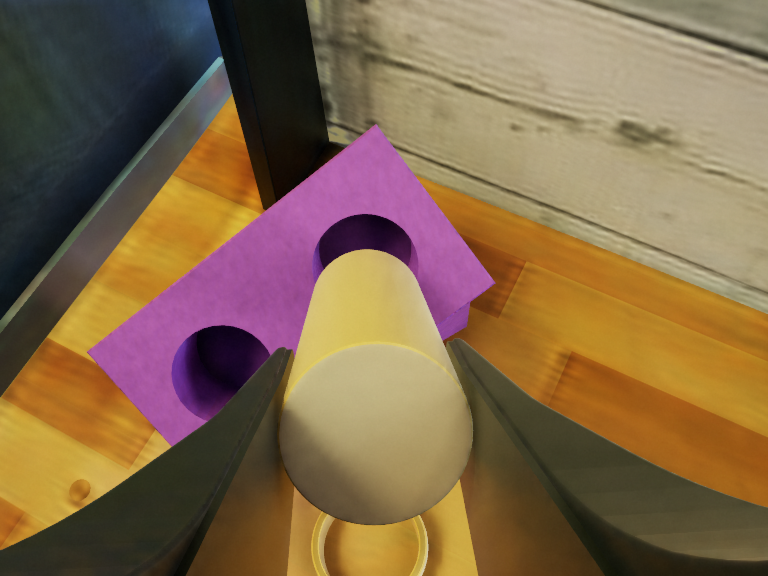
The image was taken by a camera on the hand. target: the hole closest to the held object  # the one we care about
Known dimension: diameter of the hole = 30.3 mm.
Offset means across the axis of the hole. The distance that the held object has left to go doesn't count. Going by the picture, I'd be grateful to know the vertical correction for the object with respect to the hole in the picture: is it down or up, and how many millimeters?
Up, 7.2 mm
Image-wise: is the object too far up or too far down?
Too far down
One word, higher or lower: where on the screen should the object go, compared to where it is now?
higher
